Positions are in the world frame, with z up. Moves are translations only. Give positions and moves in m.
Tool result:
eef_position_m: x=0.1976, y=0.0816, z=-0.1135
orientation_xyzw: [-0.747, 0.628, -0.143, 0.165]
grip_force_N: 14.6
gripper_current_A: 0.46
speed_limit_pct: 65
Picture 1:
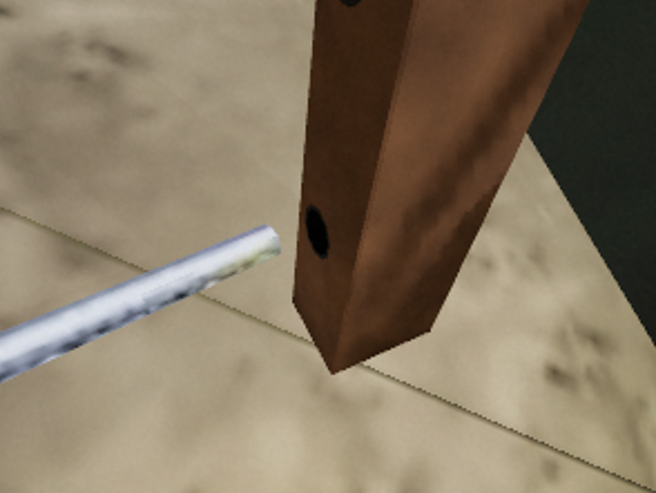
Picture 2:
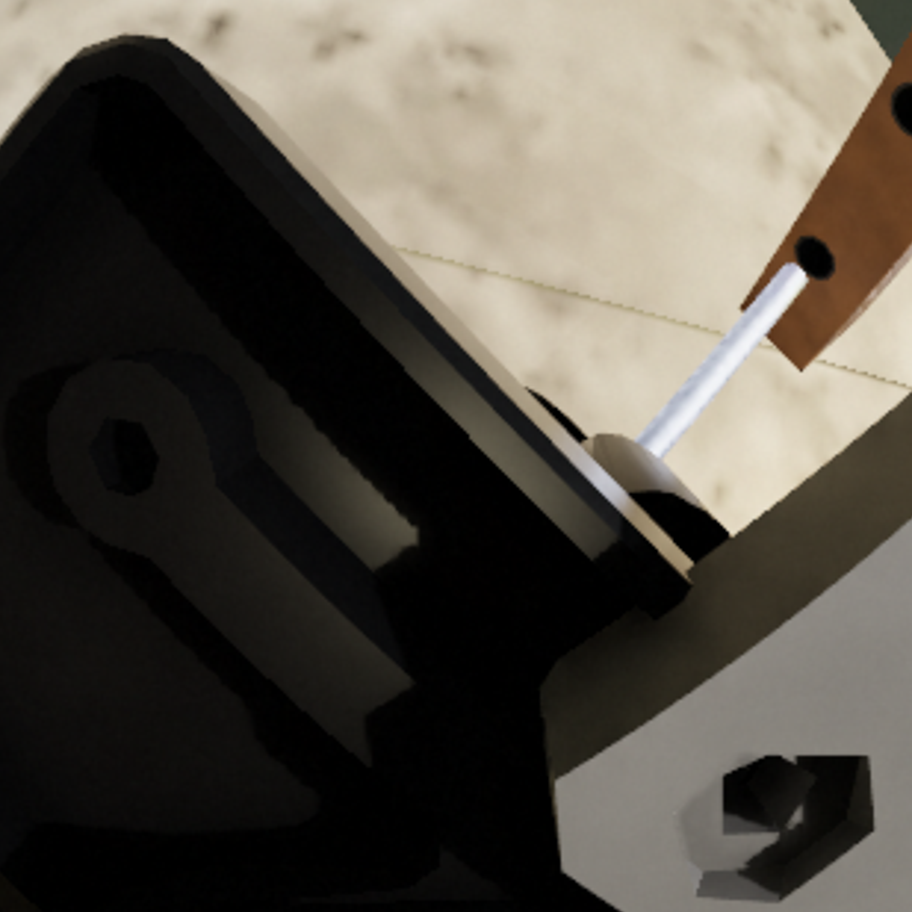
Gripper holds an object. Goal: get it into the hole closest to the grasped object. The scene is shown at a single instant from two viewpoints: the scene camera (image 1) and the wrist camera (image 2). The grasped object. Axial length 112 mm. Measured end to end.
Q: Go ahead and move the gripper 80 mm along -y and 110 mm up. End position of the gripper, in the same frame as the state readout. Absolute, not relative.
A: x=0.1976, y=0.0016, z=-0.0035
